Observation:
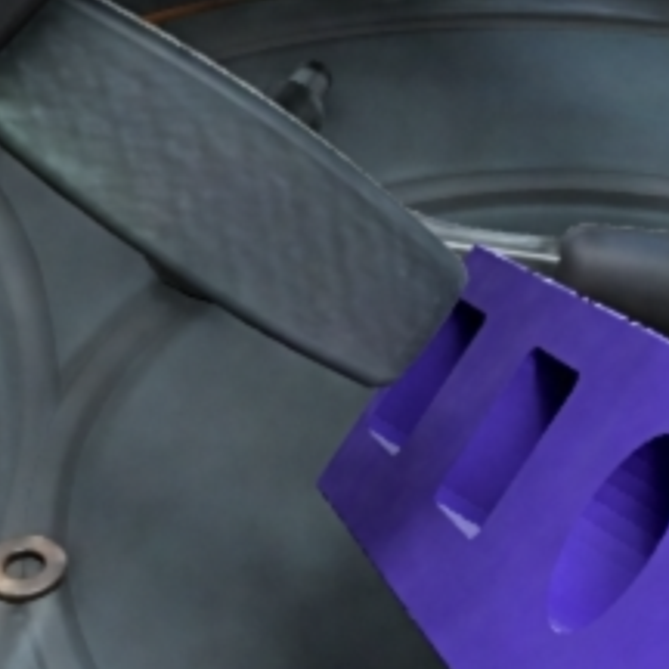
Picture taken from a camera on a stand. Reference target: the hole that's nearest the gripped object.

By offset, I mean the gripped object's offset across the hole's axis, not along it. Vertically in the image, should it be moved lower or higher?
Lower

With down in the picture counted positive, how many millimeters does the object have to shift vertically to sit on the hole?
6 mm

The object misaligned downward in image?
No

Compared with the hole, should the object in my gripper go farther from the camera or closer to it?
It should go closer to the camera.

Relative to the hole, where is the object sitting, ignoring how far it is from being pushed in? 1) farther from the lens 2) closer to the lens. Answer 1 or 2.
1

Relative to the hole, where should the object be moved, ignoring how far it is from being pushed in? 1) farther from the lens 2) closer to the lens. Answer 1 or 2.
2

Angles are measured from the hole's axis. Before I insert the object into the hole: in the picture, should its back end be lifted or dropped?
Dropped
